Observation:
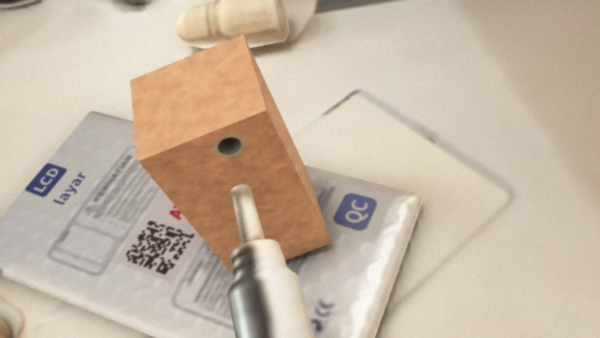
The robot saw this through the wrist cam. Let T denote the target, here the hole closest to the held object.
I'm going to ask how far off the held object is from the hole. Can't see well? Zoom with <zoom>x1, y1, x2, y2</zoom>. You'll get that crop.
<zoom>120, 108, 350, 338</zoom>
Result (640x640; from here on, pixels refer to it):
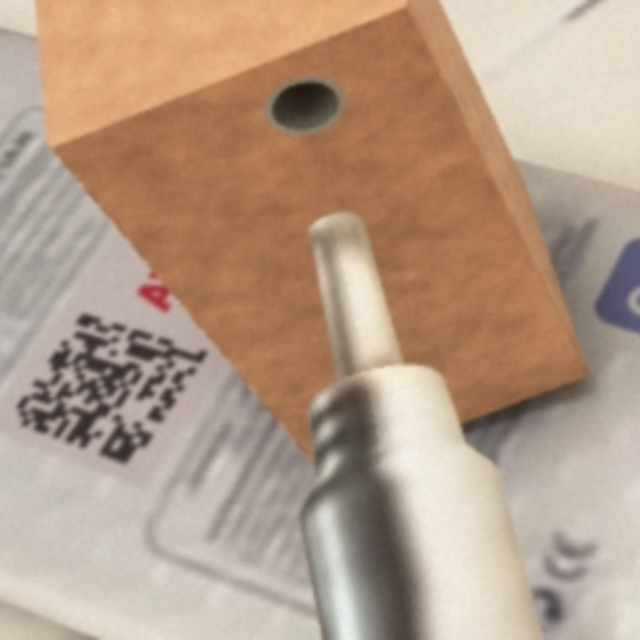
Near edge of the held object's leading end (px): (333, 213)
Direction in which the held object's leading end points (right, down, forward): [-0.25, -0.84, 0.49]
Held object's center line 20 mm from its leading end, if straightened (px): (378, 408)
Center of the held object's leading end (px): (336, 227)
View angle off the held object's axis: 61 deg
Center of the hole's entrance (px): (305, 106)
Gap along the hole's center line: 20 mm
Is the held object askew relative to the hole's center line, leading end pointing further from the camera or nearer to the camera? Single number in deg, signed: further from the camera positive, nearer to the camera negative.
-11
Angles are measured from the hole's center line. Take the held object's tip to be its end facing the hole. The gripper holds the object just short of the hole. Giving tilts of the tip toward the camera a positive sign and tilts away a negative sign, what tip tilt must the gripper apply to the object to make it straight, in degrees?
-11°
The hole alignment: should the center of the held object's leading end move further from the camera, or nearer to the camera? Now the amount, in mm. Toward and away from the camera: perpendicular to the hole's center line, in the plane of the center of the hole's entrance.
4 mm further
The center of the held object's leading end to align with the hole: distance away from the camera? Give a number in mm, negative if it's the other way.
+4
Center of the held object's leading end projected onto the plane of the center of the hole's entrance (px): (300, 75)
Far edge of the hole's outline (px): (310, 128)
